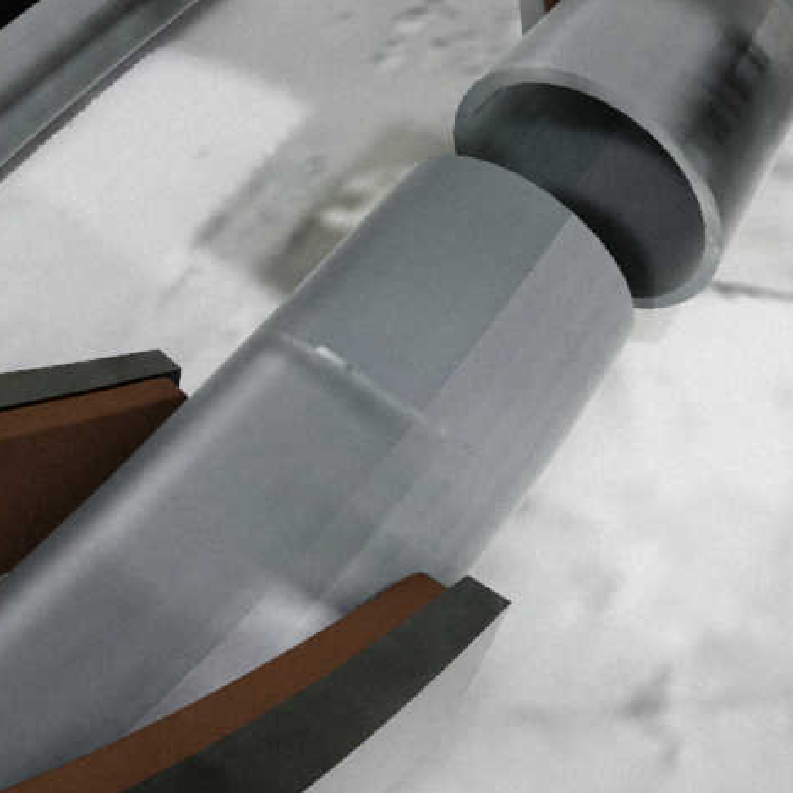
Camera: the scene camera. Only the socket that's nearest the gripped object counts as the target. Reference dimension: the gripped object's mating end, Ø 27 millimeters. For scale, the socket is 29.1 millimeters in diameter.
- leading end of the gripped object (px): [511, 265]
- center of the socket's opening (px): [580, 196]
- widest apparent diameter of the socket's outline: 274 px
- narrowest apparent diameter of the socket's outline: 167 px
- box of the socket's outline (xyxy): [469, 80, 707, 294]
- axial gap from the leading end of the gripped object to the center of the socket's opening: 12.4 mm
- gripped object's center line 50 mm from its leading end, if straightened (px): [130, 675]
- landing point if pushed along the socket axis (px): [576, 183]
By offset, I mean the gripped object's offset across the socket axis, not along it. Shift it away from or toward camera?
Away
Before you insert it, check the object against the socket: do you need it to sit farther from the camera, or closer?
Farther
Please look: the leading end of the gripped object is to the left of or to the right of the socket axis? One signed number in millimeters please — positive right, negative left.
-1.2
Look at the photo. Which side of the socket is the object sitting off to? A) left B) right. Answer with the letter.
A
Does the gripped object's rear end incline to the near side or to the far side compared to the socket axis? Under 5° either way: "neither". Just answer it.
neither
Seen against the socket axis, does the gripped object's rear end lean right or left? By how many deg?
0°
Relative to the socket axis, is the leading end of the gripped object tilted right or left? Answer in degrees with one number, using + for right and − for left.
0
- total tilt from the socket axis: 0°
